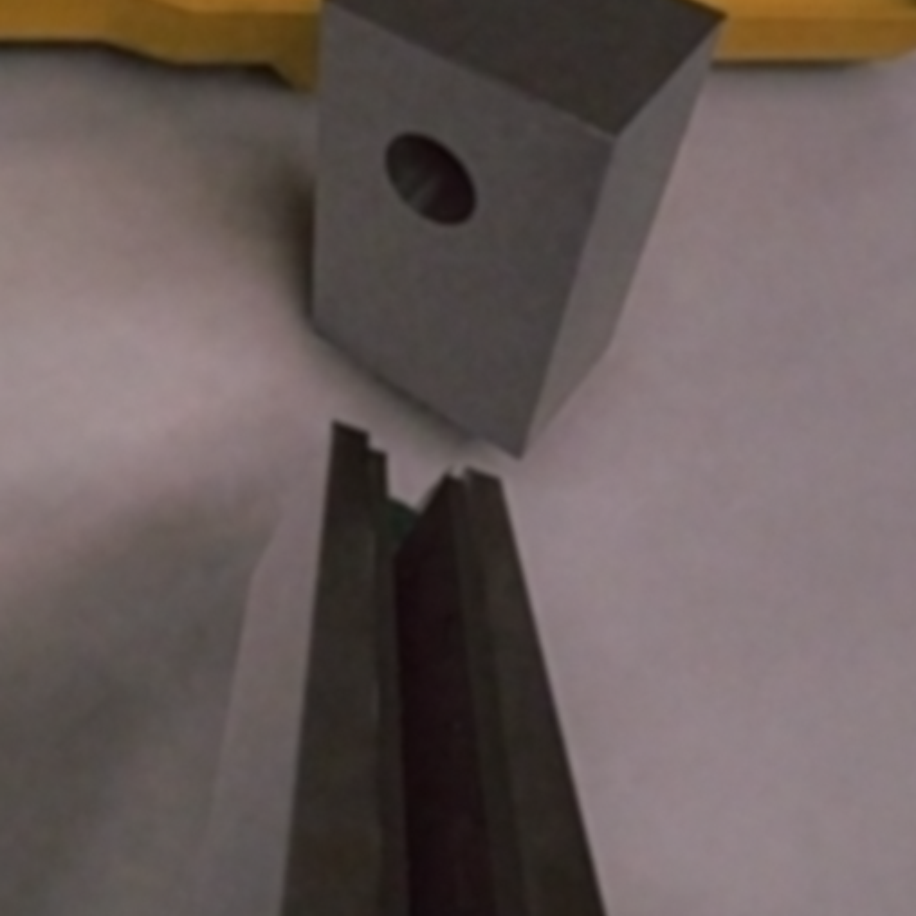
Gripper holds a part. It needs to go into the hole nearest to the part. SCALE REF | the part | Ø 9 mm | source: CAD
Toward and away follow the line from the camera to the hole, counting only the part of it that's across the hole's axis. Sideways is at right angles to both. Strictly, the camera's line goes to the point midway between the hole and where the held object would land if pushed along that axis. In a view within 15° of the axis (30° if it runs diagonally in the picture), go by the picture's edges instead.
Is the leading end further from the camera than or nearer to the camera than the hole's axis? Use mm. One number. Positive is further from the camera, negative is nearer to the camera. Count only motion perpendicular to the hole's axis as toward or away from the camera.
+14.0

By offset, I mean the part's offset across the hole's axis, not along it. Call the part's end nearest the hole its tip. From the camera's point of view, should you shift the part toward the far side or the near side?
The near side

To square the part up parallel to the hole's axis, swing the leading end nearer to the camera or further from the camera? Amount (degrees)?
0.8° further

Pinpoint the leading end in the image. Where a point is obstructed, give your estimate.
[454, 466]

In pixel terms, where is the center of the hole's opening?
[429, 180]

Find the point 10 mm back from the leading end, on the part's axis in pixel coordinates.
[403, 526]

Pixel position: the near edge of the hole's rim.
[451, 149]

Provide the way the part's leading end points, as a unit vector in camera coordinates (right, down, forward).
[0.61, -0.63, 0.48]

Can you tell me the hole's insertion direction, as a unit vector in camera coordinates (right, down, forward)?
[0.60, -0.63, 0.49]

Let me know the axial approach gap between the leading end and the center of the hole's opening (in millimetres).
17.8

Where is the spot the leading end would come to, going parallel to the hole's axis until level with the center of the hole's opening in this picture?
[533, 368]
